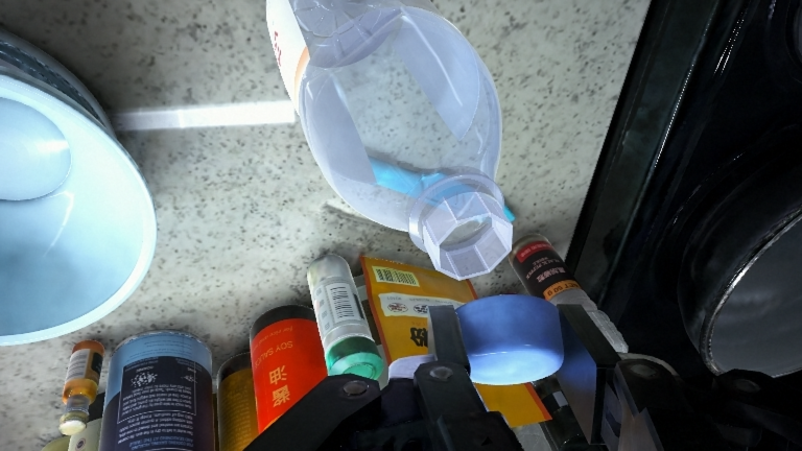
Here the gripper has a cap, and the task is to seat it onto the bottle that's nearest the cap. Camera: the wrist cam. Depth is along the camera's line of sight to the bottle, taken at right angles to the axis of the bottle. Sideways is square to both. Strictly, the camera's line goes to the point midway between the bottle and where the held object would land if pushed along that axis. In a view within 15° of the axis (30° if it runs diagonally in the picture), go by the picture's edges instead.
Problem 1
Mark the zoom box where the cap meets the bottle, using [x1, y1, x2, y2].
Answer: [380, 130, 660, 410]
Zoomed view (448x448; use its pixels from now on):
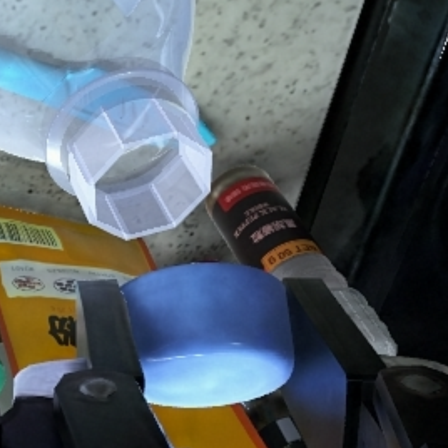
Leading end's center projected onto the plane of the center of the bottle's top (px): (156, 229)

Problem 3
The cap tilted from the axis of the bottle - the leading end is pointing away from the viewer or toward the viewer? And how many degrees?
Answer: 11° toward

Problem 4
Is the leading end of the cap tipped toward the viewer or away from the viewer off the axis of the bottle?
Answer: Toward
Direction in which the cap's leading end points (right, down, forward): [-0.01, -0.84, 0.55]

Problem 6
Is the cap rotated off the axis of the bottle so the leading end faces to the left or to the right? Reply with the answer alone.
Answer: Right

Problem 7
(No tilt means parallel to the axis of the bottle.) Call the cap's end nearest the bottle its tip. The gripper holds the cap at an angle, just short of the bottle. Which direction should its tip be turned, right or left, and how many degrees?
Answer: Left, 20 degrees

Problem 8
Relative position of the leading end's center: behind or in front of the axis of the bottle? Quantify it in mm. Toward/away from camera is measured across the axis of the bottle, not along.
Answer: 11 mm behind

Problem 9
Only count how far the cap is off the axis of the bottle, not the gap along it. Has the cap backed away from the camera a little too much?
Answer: Yes
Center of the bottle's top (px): (150, 188)

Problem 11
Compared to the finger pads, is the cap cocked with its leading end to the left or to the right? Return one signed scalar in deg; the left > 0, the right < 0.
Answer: 0
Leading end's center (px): (196, 300)
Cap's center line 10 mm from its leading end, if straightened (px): (218, 342)
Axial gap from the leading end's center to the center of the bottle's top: 20 mm
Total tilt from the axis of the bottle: 23°
